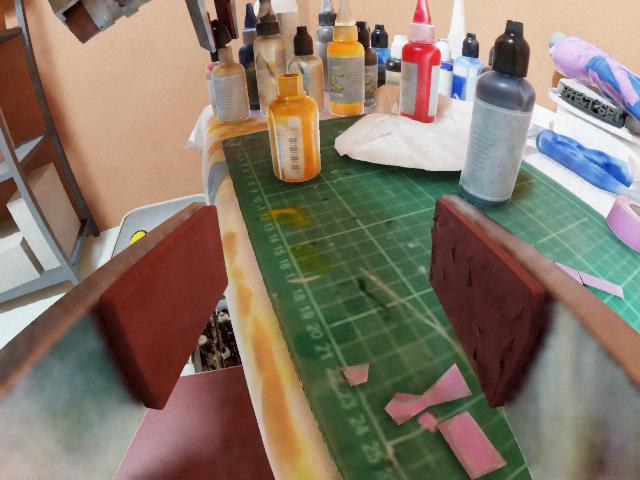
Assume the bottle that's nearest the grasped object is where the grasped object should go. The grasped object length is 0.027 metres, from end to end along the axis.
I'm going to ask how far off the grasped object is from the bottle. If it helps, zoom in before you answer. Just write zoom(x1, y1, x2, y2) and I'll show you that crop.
zoom(160, 0, 260, 100)
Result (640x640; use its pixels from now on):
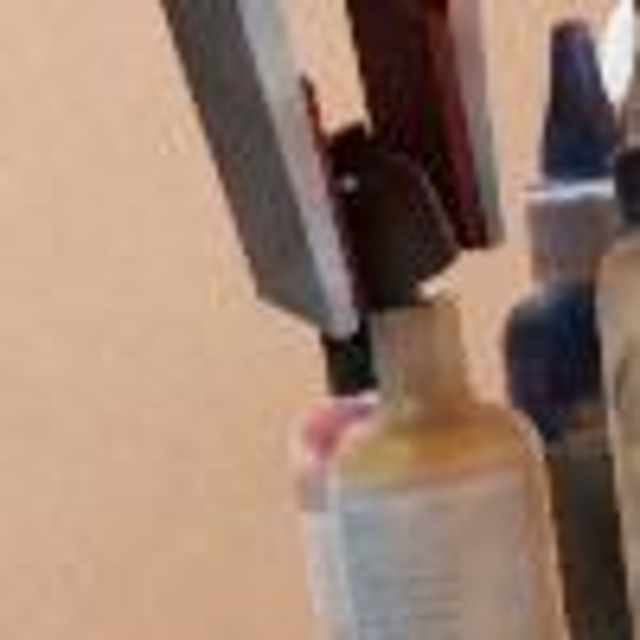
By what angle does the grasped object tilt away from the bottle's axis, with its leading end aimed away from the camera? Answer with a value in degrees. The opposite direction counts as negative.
6
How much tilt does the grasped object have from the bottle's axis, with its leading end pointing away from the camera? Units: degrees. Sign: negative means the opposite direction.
6
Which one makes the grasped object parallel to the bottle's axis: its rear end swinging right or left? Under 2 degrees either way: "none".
Right
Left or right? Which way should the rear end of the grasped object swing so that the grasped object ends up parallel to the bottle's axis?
Right
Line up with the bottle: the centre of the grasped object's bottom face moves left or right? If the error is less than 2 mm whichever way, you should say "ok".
ok
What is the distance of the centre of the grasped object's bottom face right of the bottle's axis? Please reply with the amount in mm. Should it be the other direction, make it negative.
-0.8
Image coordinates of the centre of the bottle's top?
(412, 303)
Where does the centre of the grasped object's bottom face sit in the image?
(404, 282)
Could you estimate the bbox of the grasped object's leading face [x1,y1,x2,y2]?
[346, 253, 462, 312]
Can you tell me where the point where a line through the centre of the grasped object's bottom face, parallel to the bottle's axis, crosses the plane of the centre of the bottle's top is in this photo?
(407, 304)
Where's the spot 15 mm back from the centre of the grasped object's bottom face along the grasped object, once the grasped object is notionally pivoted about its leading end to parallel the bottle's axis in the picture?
(392, 189)
